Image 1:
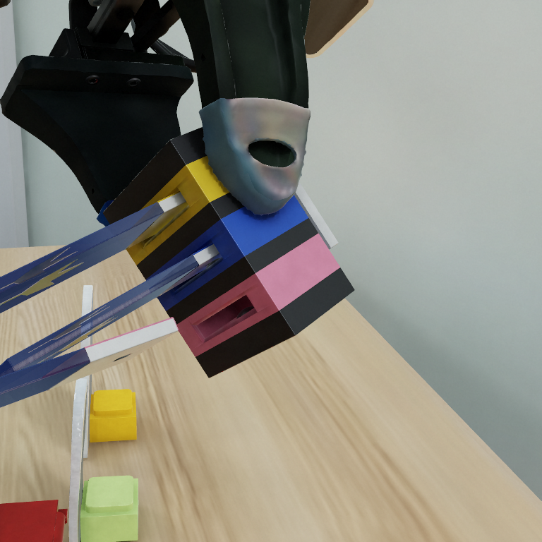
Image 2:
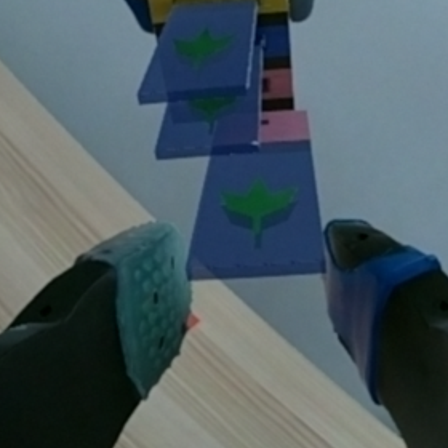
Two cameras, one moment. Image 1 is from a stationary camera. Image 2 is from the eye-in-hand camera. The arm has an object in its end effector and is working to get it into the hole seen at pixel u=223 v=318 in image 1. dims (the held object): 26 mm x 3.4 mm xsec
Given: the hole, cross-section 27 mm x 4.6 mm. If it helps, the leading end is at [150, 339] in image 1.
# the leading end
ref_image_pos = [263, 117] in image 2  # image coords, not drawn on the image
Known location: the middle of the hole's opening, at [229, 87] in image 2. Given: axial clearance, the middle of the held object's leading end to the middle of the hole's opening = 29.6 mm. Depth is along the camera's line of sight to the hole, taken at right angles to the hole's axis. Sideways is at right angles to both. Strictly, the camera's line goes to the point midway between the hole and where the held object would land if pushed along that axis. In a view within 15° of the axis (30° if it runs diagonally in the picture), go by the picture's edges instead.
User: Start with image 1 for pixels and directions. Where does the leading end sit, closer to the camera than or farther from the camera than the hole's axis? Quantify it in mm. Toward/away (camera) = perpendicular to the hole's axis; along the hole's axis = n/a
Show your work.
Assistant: Image 1: leading end at [150, 339], hole at [223, 318]
Image 2: leading end at [263, 117], hole at [229, 87]
Let g be the gap along the axis, d the offset away from image 1's camera, and s the offset downward in image 1
s ≈ -5.5 mm
In image 1 it looks 16.7 mm out along the axis: 0.82 g + 0.58 d + 0.01 s = 16.7
In image 2 it looks 11.0 mm across the axis (right is positive): -0.97 d + 0.25 s = 11.0
Solving: g = 29.5 mm, d = -12.8 mm
Answer: Closer, 12.8 mm
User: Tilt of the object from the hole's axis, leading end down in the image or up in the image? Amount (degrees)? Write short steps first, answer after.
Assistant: Leading end at [150, 339]
30 mm back along its center line: [29, 382]
If it were straight, that would be at [41, 408]
The difference has a component of 28.2 px up in the image
At about 4.88 px/mm, that's 28.2 / 4.88 = 5.8 mm
Its tail end leans asin(5.8 / 30) = 11° that way, so its leading end points down in the image
Answer: Down, 11 deg
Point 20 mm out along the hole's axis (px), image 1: [169, 354]
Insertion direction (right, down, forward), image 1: [0.64, -0.41, 0.65]
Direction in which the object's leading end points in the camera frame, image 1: [0.72, -0.24, 0.65]
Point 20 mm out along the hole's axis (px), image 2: [225, 118]
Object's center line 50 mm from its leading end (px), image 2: [258, 201]
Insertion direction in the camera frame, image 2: [-0.06, -0.65, 0.76]
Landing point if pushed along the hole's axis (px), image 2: [265, 70]
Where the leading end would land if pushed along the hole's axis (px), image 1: [235, 285]
